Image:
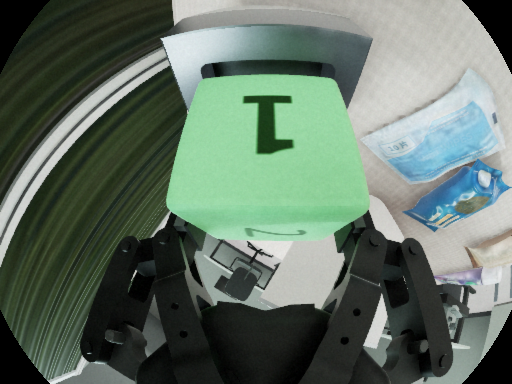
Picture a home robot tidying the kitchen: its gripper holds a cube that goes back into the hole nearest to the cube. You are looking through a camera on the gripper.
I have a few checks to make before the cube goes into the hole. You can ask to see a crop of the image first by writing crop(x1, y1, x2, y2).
crop(70, 0, 360, 290)
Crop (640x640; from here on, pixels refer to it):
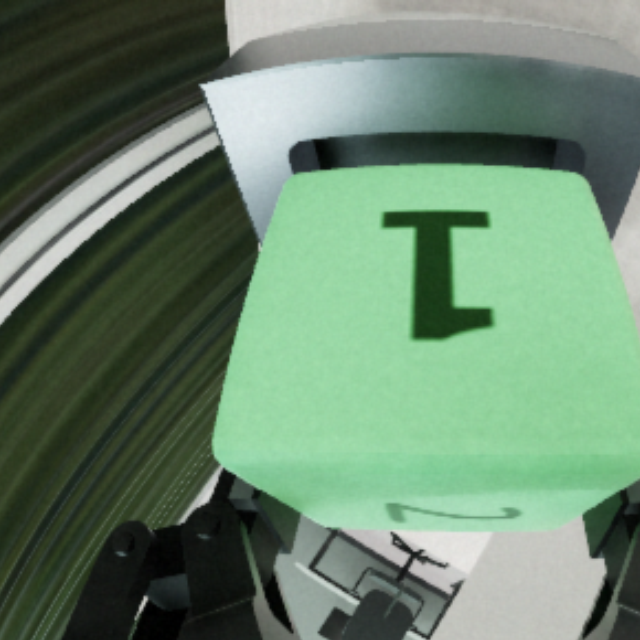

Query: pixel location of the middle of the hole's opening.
(441, 242)

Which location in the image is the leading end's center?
(440, 261)

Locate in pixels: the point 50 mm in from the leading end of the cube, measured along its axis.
(441, 423)

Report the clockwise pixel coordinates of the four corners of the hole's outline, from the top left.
(284, 142), (596, 143), (542, 320), (335, 320)

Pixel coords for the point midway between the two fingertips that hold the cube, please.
(441, 406)

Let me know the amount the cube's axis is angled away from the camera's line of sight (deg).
47°

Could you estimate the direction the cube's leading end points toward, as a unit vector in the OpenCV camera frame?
[0.03, -0.93, 0.37]

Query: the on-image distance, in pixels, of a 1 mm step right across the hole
3.4

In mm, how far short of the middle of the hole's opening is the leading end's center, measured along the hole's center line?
5.1 mm

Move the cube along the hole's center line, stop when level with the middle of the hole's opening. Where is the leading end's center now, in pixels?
(440, 250)

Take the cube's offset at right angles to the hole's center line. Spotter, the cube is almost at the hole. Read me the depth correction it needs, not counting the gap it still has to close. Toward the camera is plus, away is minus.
+3.1 mm

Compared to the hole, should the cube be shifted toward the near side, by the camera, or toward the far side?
Toward the near side, 3.1 mm.

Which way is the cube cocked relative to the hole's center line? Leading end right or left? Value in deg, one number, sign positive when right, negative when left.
1

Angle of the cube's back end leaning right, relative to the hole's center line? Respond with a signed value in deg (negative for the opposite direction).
-1

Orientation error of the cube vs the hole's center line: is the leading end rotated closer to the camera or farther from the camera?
Closer

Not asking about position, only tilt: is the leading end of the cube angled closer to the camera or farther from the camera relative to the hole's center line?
Closer
